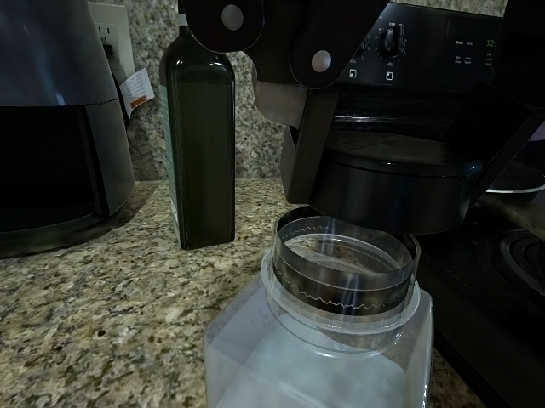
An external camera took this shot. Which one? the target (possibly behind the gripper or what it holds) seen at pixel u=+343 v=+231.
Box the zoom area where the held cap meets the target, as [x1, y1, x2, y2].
[160, 50, 500, 390]
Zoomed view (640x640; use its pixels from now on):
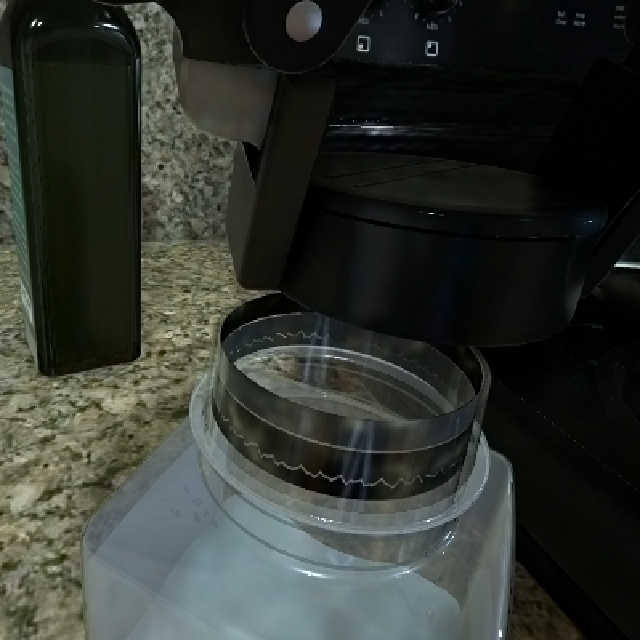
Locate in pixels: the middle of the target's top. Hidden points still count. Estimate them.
(345, 342)
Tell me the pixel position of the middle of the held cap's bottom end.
(403, 278)
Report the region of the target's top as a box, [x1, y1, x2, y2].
[212, 287, 491, 427]
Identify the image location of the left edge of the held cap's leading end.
(263, 253)
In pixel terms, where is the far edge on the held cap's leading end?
(406, 240)
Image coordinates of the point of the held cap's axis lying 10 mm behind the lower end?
(414, 226)
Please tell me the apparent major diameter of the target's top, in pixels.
284
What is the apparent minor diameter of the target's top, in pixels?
130
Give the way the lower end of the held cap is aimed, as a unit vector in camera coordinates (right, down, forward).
[-0.06, 0.92, 0.38]
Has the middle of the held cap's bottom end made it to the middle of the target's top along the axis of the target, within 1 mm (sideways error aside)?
No
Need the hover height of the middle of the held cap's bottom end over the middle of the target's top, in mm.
9.9
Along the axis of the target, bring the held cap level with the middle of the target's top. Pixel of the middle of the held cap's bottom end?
(393, 324)
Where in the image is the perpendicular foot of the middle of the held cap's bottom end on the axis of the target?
(354, 292)
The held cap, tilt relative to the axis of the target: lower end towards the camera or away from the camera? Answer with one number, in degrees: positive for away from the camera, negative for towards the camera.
-1
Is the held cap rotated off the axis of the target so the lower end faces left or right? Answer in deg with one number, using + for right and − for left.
0
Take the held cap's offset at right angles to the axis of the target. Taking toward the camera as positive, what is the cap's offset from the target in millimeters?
-11.4 mm
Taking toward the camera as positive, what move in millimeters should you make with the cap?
11.4 mm
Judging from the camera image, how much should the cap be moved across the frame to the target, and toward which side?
7.8 mm toward the left
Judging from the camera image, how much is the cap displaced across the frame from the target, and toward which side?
7.8 mm toward the right
